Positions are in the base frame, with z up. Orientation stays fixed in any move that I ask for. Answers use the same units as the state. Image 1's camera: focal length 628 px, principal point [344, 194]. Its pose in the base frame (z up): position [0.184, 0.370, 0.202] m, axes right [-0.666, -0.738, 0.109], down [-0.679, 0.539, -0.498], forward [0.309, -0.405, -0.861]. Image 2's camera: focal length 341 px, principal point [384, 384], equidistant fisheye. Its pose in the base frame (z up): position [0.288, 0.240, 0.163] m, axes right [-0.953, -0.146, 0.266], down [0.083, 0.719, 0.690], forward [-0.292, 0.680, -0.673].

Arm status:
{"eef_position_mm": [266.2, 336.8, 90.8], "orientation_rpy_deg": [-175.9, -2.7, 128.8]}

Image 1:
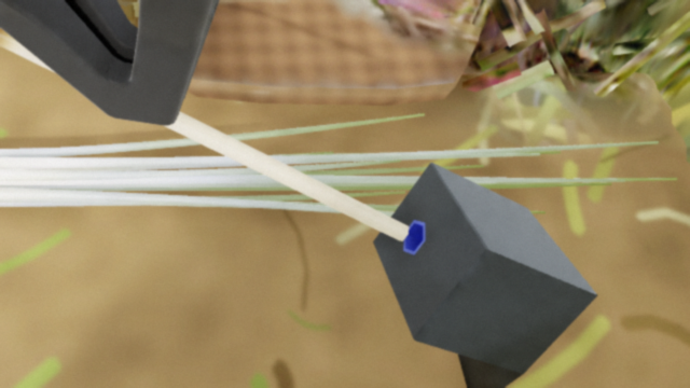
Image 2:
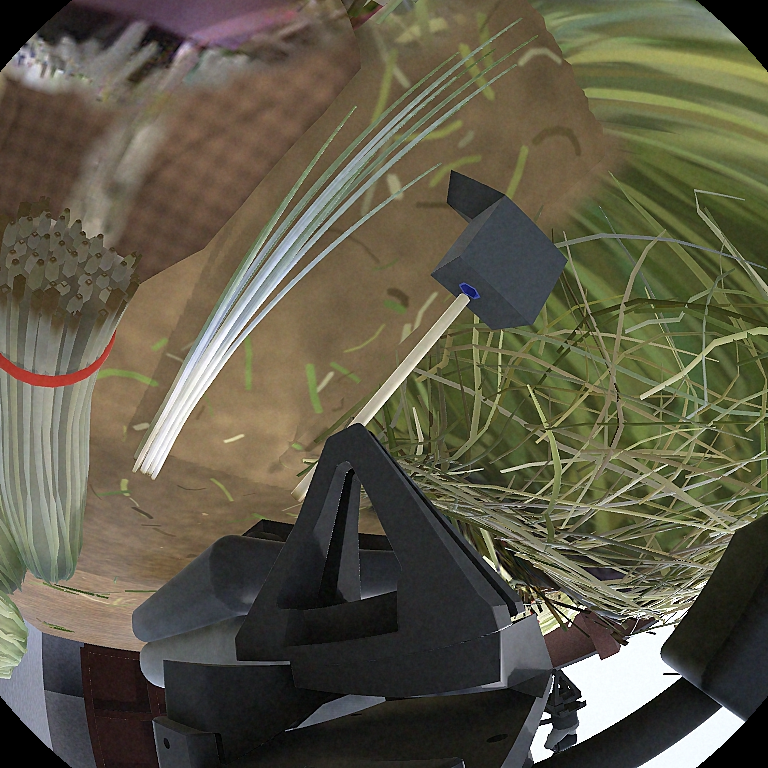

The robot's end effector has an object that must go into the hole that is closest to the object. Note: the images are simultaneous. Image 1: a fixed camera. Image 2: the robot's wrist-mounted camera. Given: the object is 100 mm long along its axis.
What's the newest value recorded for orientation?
[-175.9, -2.7, 128.8]
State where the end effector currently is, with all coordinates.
[266.2, 336.8, 90.8]
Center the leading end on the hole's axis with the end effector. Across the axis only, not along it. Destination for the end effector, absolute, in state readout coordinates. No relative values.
[266.2, 336.7, 90.9]
